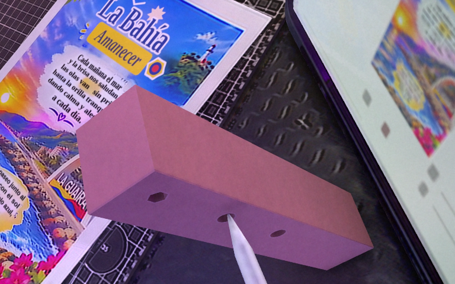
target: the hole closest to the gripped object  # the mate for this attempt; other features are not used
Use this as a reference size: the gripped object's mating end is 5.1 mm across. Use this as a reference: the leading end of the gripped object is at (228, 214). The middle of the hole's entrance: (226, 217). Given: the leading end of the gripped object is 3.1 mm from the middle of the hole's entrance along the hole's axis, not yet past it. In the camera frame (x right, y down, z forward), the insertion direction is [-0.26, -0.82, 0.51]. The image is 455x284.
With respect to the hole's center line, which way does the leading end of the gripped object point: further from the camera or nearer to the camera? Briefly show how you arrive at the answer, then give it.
If it were straight, the gripped object would be seen about 67° from end-on
It's seen about 45° from end-on
Its back end leans 67 - 45 = 22° nearer to the camera, so its leading end points further from the camera
=> Further
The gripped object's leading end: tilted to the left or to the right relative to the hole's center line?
Left
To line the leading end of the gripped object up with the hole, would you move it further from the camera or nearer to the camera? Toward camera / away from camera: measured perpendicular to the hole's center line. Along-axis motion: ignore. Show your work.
Leading end at (228, 214), hole at (226, 217)
Gap along the axis ≈ 3.1 mm
Pushed straight in, it lands at (226, 207)
Its miss has a component of 10.1 px nearer to the camera
Scale that way ≈ 1.08 px/mm
Offset = 10.1 / 1.08 = 9.4 mm
=> Further
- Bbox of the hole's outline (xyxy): [217, 213, 234, 222]
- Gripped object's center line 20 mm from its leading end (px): (244, 254)
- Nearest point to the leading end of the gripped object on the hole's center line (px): (228, 225)
